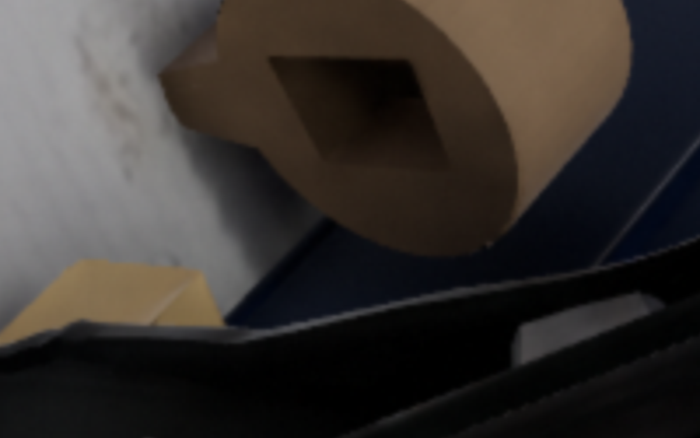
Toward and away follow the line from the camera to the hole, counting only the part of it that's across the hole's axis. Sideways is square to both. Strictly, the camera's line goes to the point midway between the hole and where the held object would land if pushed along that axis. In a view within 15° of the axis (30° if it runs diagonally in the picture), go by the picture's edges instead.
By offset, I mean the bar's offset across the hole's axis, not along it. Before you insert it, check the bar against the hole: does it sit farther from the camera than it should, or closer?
Farther
